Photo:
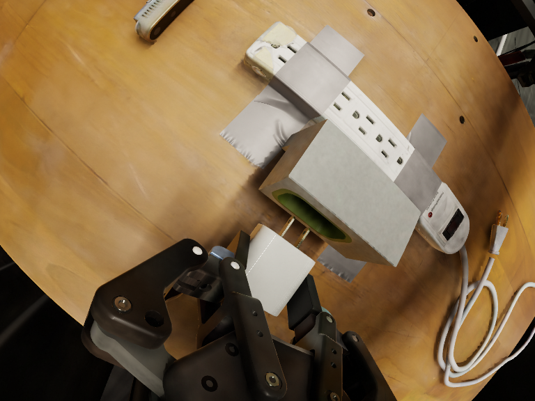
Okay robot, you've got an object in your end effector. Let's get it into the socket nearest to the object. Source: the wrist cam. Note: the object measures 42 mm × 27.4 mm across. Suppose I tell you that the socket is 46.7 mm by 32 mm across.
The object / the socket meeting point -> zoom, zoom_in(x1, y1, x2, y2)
zoom_in(220, 180, 400, 360)
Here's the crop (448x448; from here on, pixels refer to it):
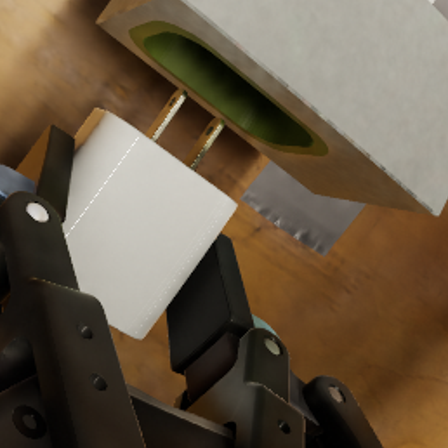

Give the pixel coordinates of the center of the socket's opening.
[227, 93]

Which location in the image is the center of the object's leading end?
[202, 104]

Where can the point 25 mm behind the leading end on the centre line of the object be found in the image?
[146, 185]

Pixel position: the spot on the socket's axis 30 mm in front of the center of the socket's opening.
[160, 196]

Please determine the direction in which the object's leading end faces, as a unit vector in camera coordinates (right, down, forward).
[0.58, -0.80, 0.16]

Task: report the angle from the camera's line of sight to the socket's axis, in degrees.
74

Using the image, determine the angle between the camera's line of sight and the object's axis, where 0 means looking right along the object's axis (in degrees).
81

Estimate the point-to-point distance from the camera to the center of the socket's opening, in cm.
16.5 cm

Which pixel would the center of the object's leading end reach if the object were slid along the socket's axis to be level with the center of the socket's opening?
[209, 93]

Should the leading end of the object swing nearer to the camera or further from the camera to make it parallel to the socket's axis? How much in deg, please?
5 deg further

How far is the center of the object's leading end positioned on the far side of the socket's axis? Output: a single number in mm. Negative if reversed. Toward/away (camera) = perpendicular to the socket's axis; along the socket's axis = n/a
+9

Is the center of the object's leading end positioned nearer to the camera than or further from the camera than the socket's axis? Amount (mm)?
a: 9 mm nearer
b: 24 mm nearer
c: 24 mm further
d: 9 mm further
d

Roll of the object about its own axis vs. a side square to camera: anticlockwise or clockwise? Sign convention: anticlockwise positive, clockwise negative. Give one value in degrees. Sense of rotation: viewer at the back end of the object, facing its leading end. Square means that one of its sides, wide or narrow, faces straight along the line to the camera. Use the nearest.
-20

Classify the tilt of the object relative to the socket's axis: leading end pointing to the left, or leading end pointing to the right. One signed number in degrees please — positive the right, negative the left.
+2

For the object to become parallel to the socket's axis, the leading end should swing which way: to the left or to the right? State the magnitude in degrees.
2 deg left
